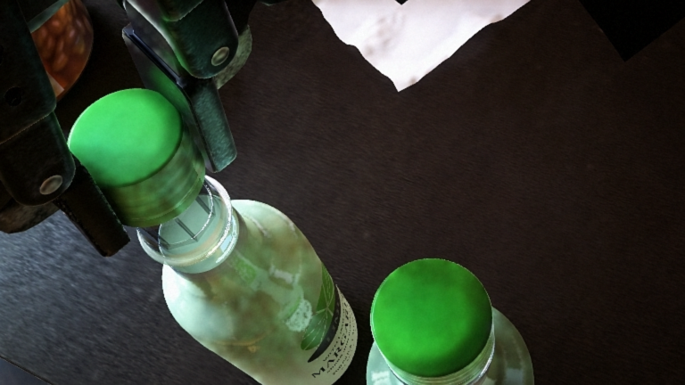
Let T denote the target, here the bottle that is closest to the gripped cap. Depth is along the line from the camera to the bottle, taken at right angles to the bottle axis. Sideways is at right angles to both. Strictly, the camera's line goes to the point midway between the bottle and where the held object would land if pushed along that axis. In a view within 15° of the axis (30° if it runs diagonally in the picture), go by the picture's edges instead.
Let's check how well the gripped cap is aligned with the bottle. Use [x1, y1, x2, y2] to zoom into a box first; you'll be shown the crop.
[40, 70, 260, 290]
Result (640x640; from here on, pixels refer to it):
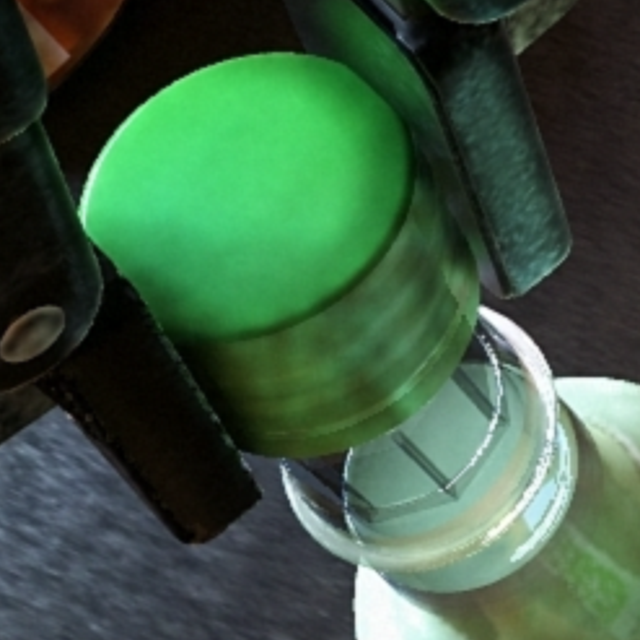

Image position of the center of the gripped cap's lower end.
(321, 315)

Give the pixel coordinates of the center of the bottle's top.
(341, 352)

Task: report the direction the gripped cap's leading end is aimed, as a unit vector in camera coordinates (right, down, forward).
[0.11, 0.50, 0.86]

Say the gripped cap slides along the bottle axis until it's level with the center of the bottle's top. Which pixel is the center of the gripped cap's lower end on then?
(363, 359)

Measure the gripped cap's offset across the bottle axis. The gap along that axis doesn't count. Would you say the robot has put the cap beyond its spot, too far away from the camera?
No

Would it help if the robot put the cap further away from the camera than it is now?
Yes

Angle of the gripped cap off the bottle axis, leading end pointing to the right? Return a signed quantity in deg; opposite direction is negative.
-7

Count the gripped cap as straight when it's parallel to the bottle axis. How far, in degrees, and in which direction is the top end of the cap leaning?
7° to the right

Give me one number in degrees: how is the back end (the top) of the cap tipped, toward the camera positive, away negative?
-3°
